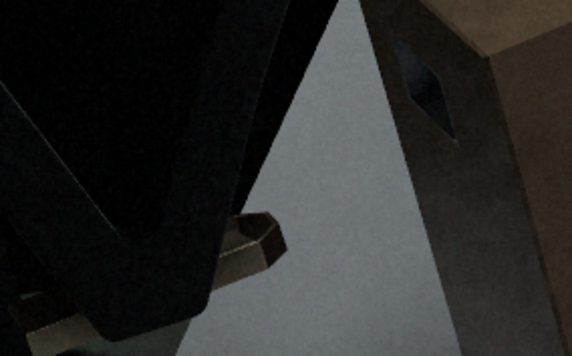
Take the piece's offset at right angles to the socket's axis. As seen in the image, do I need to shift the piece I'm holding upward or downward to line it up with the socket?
upward
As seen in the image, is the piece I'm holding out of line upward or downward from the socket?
downward
